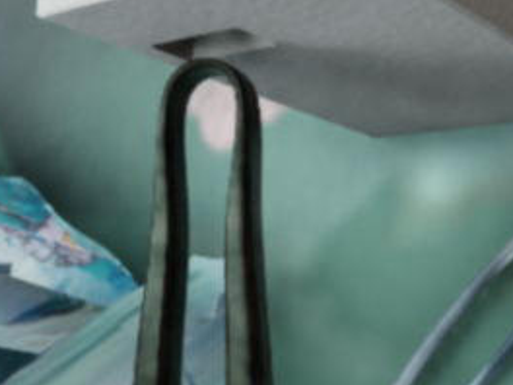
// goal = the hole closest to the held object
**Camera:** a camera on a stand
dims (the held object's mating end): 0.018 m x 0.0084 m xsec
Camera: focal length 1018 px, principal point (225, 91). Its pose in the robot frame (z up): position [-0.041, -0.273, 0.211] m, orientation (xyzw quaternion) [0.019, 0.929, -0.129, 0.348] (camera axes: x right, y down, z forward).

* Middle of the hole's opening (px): (212, 45)
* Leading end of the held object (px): (211, 61)
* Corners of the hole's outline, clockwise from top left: (148, 46), (237, 27), (278, 45), (190, 61)
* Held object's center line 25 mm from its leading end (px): (207, 200)
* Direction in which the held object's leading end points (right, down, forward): [0.02, -0.97, 0.22]
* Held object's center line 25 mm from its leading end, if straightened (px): (202, 199)
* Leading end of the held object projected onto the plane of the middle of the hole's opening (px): (212, 45)
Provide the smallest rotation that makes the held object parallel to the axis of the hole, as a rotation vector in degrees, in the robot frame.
[3, 0, 0]
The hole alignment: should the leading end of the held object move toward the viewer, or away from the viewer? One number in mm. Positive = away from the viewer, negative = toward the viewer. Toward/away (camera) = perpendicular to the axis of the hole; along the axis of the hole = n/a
-0.2
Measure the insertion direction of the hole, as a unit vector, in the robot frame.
[0.00, -1.00, 0.00]
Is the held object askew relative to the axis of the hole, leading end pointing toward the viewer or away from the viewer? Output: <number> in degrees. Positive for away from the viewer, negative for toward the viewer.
-2
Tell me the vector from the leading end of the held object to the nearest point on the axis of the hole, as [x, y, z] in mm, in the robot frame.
[-0.2, 0.0, 0.1]
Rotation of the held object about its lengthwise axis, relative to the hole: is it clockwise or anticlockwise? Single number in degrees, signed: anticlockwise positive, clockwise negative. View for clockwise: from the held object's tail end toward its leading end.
-18
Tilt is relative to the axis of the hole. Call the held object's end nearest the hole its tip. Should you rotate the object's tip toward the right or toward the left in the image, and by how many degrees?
Toward the right, 2°
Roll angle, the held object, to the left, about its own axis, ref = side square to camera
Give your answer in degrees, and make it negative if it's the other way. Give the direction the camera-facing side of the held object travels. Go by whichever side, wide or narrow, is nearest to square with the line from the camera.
24
